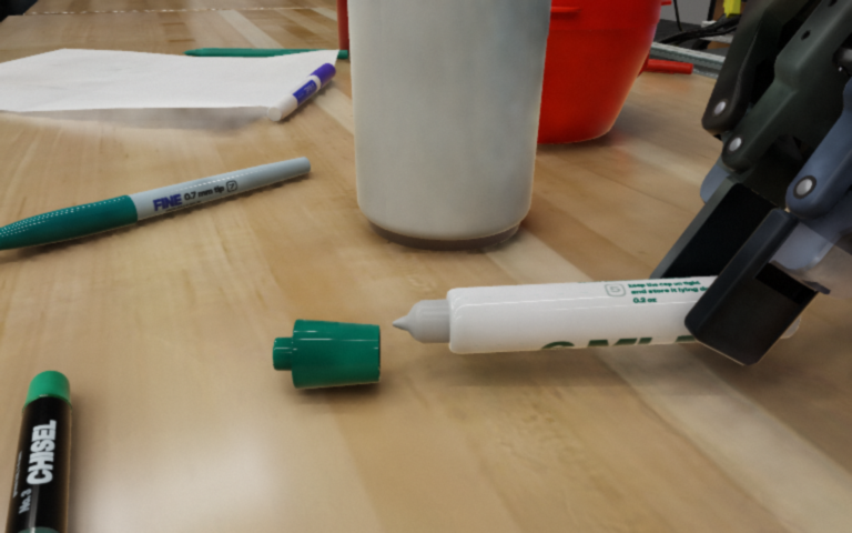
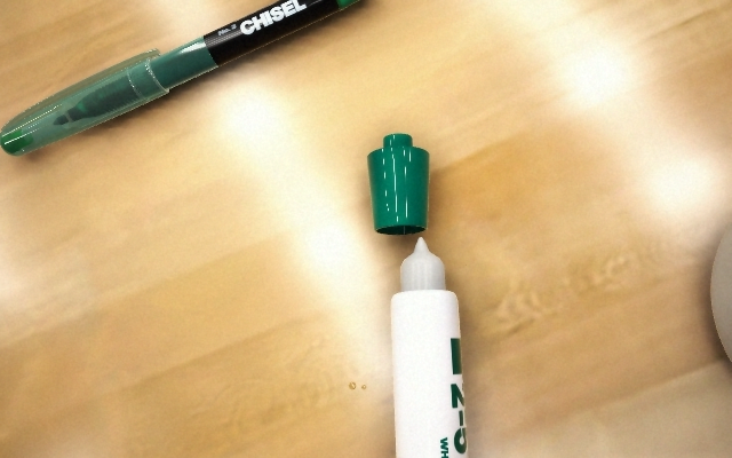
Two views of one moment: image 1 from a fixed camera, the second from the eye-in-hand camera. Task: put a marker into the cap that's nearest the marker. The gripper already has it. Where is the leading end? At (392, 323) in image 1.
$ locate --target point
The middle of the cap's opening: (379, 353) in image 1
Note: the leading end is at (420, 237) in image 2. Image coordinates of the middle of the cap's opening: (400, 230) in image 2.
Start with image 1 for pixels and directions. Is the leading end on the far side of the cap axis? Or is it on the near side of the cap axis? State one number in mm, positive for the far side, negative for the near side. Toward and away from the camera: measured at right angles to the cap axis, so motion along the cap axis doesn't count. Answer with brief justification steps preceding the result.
Image 1: leading end at (392, 323), cap at (379, 353)
Image 2: leading end at (420, 237), cap at (400, 230)
Let g be the gap along the axis, d the offset away from image 1's camera, and s the offset downward in image 1
s ≈ -7.8 mm
In image 1 it looks 3.4 mm out along the axis: 1.0 g + 0.02 d = 3.4
In image 2 it looks 5.3 mm across the axis (right is positive): 0.89 d - 0.46 s = 5.3
Solving: g = 3.4 mm, d = 1.9 mm
=> 1.9
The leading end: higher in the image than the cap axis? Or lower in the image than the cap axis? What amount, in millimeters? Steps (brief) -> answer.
Leading end at (392, 323), cap at (379, 353)
Gap along the axis ≈ 3.4 mm
Pushed straight in, it lands at (379, 324)
Its miss has a component of 29.5 px toward the top of the picture
Scale that way ≈ 3.79 px/mm
Offset = 29.5 / 3.79 = 7.8 mm
=> 7.8 mm higher
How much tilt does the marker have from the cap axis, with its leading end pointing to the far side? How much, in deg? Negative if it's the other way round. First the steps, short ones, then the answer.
If it were straight, the marker would be seen about 90° from end-on
It's seen about 89° from end-on
Its back end leans 90 - 89 = 1° to the near side, so its leading end points to the far side
=> 1
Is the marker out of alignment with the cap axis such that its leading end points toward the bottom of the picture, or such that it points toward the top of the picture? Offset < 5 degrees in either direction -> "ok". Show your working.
Leading end at (392, 323)
50 mm back along its center line: (577, 315)
If it were straight, that would be at (577, 323)
The difference has a component of 8.0 px toward the top of the picture
At about 3.71 px/mm, that's 8.0 / 3.71 = 2.2 mm
Its back end leans asin(2.2 / 50) = 3° that way, so its leading end points toward the bottom of the picture
=> ok
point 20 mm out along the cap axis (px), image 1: (455, 353)
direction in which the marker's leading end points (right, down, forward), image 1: [-1.00, 0.05, -0.03]
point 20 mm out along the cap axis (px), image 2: (403, 301)
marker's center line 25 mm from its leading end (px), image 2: (425, 332)
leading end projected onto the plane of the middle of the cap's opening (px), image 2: (420, 225)
